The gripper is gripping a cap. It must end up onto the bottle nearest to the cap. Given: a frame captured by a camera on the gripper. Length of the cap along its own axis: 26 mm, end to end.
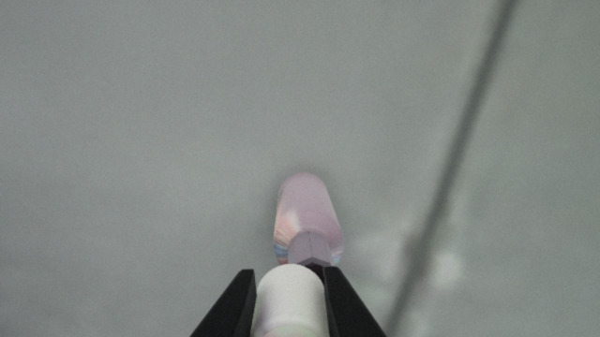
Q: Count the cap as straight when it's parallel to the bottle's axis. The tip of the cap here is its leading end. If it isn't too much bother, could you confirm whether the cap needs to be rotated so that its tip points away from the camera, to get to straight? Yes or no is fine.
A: Yes
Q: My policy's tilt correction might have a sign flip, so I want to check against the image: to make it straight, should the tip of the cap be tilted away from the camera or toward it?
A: The tip should be tilted away from the camera.
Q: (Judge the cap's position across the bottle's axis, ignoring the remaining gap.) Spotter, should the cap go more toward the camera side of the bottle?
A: Yes
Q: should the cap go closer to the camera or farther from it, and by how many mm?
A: closer to the camera, 1.2 mm
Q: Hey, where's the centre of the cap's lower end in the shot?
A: (290, 293)
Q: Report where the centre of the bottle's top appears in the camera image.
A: (312, 280)
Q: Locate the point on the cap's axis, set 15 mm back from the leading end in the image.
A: (290, 326)
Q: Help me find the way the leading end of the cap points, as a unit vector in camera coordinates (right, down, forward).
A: [-0.01, -0.22, 0.98]
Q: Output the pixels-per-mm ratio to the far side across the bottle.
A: 3.7
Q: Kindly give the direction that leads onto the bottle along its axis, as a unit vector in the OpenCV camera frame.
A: [-0.02, -0.16, 0.99]
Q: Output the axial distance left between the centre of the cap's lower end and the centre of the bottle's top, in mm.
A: 4.1 mm
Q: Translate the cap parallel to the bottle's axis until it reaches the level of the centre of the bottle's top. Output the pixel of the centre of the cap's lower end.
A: (290, 286)
